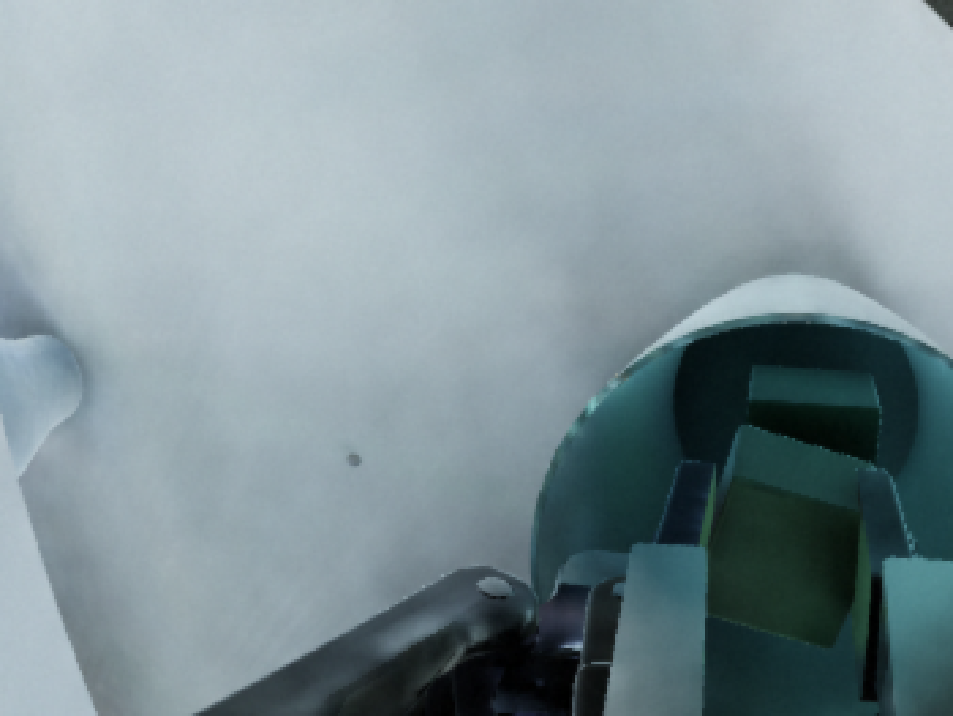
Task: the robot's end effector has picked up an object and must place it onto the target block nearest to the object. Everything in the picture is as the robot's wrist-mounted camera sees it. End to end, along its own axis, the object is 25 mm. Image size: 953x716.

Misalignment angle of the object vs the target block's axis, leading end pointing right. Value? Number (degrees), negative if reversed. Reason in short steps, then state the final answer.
Leading end at (785, 503)
20 mm back along its center line: (785, 553)
If it were straight, that would be at (785, 552)
The difference has a component of 0.3 px left
At about 6.14 px/mm, that's 0.3 / 6.14 = 0.0 mm
Its tail end leans asin(0.0 / 20) = 0° that way
So: 0

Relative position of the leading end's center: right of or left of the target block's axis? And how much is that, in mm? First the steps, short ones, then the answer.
Leading end at (785, 503), target block at (809, 468)
Gap along the axis ≈ 10.9 mm
Pushed straight on, it lands at (785, 480)
Its miss has a component of 24.1 px left
Scale that way ≈ 5.26 px/mm
Offset = 24.1 / 5.26 = 4.6 mm
So: left, 4.6 mm

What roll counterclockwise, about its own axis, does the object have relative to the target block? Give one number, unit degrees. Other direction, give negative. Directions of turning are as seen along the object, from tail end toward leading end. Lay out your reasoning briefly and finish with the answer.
Across its leading end, its midline runs from (718, 483) to (851, 523)
Matched to the target block, that would run from (715, 498) to (855, 508)
So it's rolled about 14° clockwise
So: -14

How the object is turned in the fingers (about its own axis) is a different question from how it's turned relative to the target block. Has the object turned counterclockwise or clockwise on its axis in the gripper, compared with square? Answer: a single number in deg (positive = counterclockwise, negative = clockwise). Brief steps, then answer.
Across its leading end, its midline runs from (718, 483) to (851, 523)
Square in the fingers, that would run from (715, 498) to (855, 507)
So it's rolled about 14° clockwise
So: -14

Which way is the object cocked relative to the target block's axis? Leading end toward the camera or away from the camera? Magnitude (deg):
toward, 1°

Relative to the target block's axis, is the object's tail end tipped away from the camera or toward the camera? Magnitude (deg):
away, 1°

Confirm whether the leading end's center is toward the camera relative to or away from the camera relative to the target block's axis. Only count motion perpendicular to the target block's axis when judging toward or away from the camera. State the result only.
away

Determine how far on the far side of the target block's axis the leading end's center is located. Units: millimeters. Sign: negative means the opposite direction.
+2.5

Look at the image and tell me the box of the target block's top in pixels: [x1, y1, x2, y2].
[737, 399, 883, 532]

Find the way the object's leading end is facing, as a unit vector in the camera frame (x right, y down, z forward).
[0.09, -0.18, 0.98]

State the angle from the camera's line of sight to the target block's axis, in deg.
22°

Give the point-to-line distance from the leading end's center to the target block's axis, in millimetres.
5.2 mm
